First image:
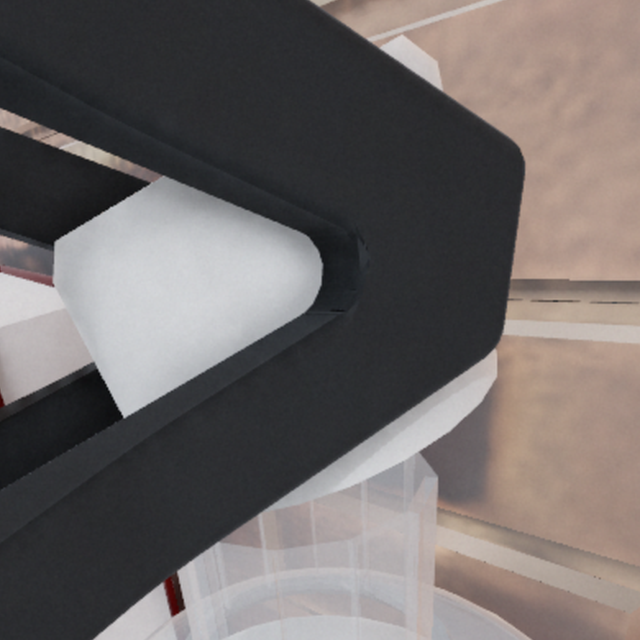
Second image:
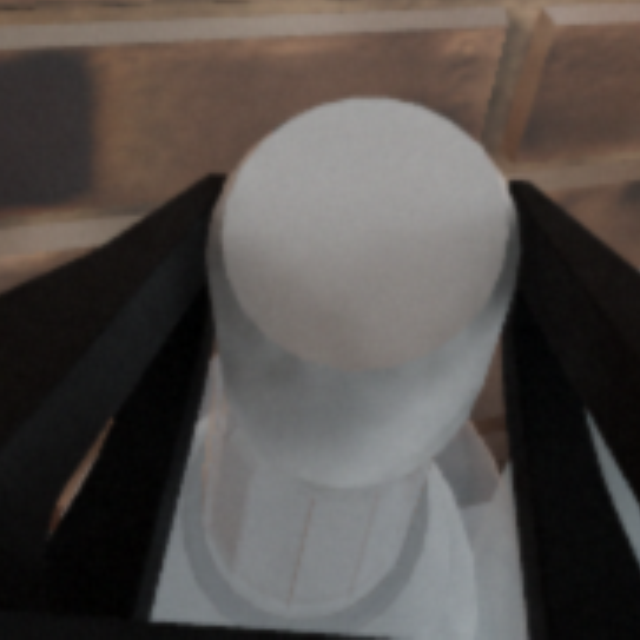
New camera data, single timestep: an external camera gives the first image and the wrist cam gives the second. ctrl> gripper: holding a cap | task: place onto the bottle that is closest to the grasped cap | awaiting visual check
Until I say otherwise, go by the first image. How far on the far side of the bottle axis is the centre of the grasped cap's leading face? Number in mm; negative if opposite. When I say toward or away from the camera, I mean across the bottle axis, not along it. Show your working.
The first image: bottom at [312, 419], bottle at [291, 483]
The second image: bottom at [356, 331], bottle at [332, 383]
Let g be the gap along the axis, d the offset away from the first image's camera, and s the offset to the right in the first image
s ≈ 3.0 mm
In the first image it looks 6.9 mm out along the axis: 0.89 g + 0.46 d - 0.01 s = 6.9
In the second image it looks 1.6 mm across the axis (right is positive): -0.95 d + 0.32 s = 1.6
Solving: g = 8.1 mm, d = -0.7 mm
So: -0.7
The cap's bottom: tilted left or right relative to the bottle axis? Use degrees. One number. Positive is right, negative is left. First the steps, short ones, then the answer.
Bottom at [312, 419]
20 mm back along its center line: [244, 246]
If it were straight, that would be at [297, 226]
The difference has a component of 55.1 px left
At about 10.5 px/mm, that's 55.1 / 10.5 = 5.2 mm
Its rear end leans asin(5.2 / 20) = 15° that way, so its bottom points right
So: 15
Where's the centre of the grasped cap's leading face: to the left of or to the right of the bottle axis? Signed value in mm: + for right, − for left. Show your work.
Bottom at [312, 419], bottle at [291, 483]
Gap along the axis ≈ 8.1 mm
Pushed straight on, it lands at [317, 482]
Its miss has a component of 25.3 px right
Scale that way ≈ 8.48 px/mm
Offset = 25.3 / 8.48 = 3.0 mm
So: 3.0
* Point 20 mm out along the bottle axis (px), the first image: [275, 316]
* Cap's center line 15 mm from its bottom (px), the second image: [360, 279]
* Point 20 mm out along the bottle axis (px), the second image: [354, 284]
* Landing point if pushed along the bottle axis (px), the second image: [347, 369]
